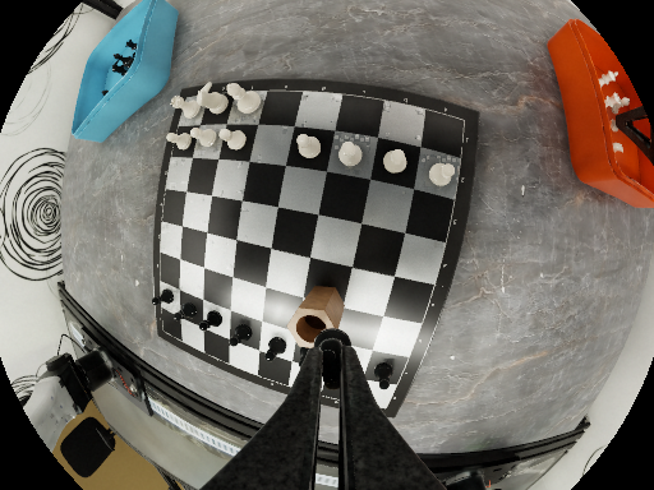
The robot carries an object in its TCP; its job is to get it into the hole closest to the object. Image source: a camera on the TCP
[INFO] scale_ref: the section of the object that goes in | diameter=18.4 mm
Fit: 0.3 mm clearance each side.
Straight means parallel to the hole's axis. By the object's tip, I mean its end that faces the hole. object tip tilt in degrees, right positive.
-7.4

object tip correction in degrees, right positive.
7.4

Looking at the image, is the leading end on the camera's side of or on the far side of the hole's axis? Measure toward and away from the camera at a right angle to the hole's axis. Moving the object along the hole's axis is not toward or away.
Camera's side
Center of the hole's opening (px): (311, 329)
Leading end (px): (332, 342)
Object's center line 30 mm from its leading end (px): (331, 380)
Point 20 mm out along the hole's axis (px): (302, 346)
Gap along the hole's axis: 0.021 m
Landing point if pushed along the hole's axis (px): (338, 324)
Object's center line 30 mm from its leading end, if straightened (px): (321, 379)
